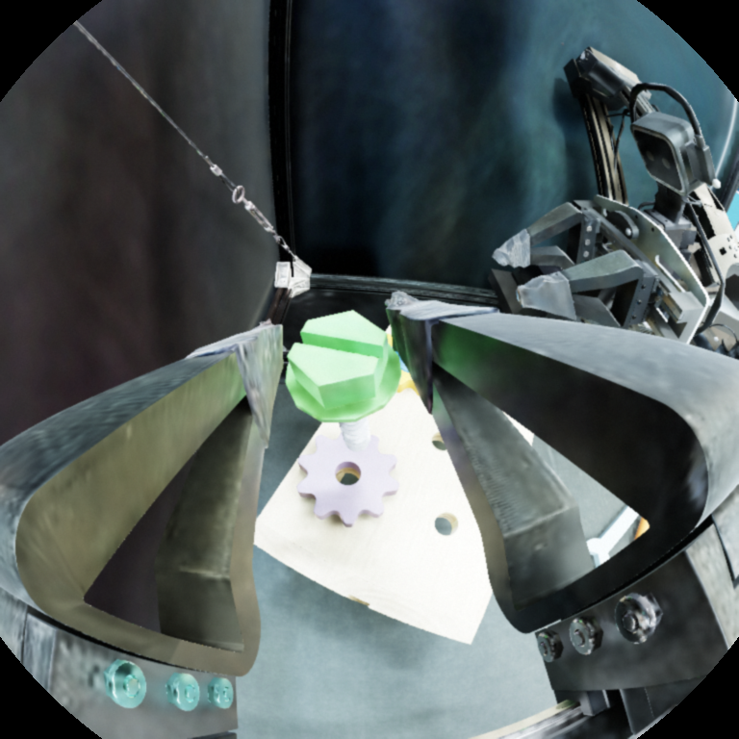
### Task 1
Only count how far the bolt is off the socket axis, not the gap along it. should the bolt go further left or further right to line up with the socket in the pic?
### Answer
further left
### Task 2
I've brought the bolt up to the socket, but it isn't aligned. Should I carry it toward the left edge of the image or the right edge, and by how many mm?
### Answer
The left edge, 3.8 mm
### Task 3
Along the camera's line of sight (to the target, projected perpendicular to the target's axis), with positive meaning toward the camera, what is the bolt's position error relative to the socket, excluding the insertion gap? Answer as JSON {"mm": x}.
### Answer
{"mm": -1.4}
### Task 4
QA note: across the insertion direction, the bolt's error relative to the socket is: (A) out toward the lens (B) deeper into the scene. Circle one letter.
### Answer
B
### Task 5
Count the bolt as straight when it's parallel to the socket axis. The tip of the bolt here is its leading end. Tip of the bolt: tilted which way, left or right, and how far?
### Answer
7° to the right
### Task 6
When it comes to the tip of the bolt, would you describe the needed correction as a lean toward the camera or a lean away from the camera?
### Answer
Toward
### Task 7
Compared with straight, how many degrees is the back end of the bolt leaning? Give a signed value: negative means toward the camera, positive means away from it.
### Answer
-3°
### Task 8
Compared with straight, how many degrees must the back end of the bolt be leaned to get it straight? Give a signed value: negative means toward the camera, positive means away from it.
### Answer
+3°
